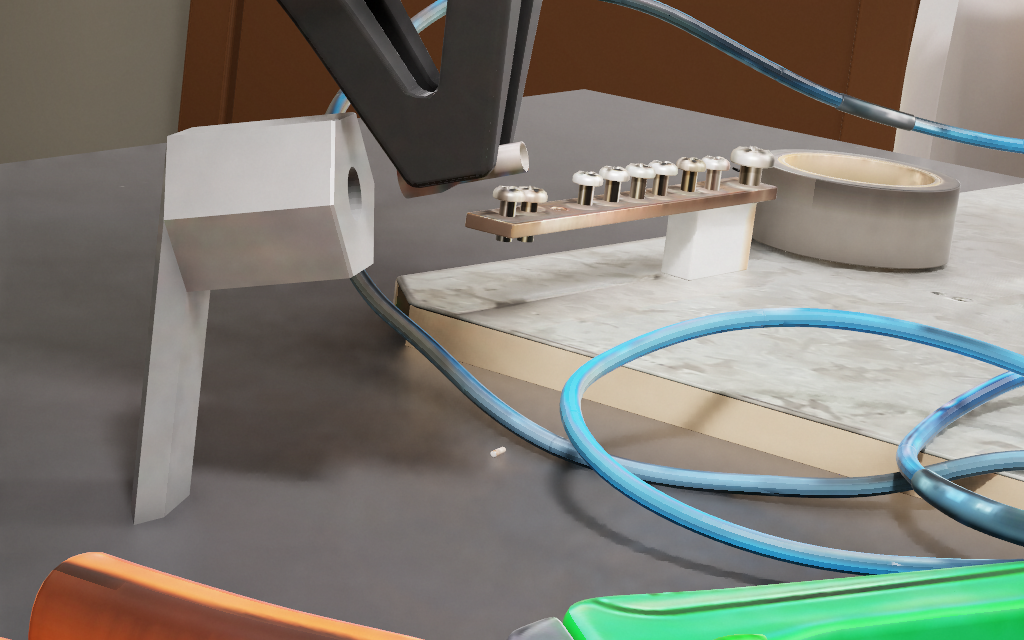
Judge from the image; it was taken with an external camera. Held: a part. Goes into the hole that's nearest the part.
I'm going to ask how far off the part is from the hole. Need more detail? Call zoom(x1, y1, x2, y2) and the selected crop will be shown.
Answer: zoom(270, 30, 590, 350)
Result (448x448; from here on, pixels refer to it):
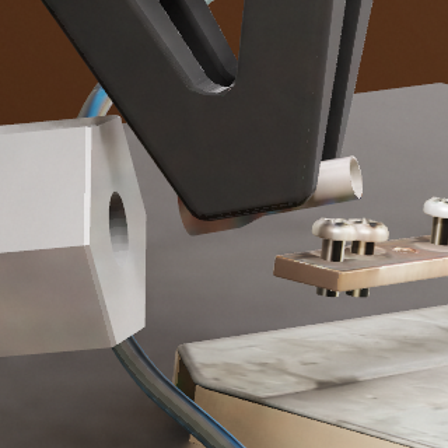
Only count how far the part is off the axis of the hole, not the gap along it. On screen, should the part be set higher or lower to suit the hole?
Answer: lower
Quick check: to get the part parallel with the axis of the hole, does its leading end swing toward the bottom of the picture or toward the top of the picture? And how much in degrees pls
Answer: up, 4.5°
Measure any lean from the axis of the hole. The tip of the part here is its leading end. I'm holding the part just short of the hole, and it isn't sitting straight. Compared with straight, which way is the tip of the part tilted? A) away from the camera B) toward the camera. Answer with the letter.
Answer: A
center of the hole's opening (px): [118, 229]
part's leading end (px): [187, 207]
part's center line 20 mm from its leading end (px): [350, 178]
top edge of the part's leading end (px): [182, 177]
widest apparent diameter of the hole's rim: 76 px
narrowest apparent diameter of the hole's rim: 18 px
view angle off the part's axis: 72.4°
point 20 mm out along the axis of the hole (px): [285, 214]
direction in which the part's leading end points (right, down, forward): [-0.95, 0.15, 0.28]
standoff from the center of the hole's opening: 8.6 mm
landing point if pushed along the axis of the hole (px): [116, 213]
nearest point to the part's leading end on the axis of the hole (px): [189, 222]
